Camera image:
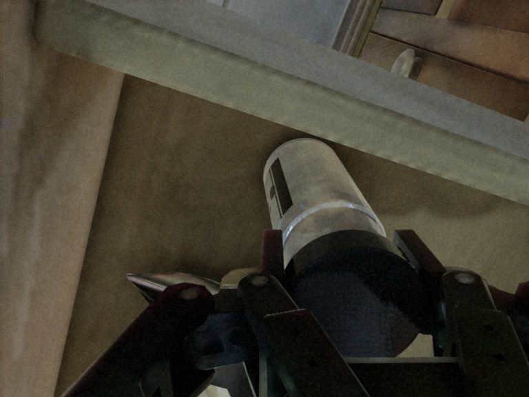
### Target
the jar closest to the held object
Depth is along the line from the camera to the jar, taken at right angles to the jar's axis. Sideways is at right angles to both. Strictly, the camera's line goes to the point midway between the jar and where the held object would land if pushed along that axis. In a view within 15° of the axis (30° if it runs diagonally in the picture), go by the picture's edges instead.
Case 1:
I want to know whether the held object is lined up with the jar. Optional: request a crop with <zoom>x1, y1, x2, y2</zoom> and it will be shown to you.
<zoom>200, 140, 430, 370</zoom>
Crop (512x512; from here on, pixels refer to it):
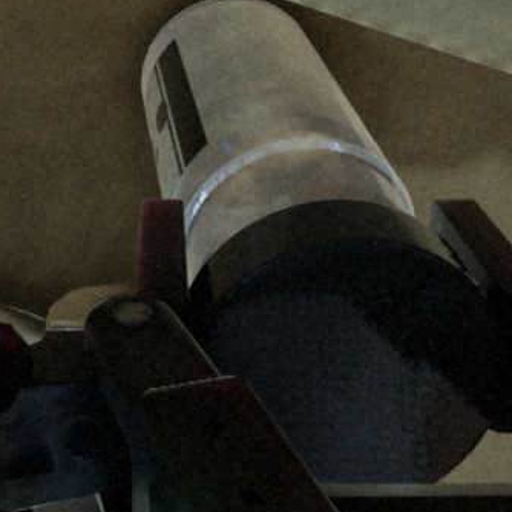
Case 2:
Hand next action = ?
Swing the held object's tail end 6.2° to the far side, pivoting on its leading end. Move the held object 3.2 mm to the far side. Then push it straight on.
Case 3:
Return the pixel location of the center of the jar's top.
(314, 290)
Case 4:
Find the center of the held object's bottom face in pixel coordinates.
(326, 336)
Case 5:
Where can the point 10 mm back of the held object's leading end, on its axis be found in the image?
(342, 375)
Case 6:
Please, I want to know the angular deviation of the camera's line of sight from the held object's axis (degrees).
34.6°
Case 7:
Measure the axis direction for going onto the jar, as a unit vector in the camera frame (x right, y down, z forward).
[-0.07, -0.44, 0.89]
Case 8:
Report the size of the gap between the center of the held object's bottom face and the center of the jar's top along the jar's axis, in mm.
15.0 mm
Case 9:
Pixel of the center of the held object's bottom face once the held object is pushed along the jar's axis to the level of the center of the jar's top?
(304, 277)
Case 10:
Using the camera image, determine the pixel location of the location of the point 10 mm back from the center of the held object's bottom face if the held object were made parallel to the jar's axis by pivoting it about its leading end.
(344, 381)
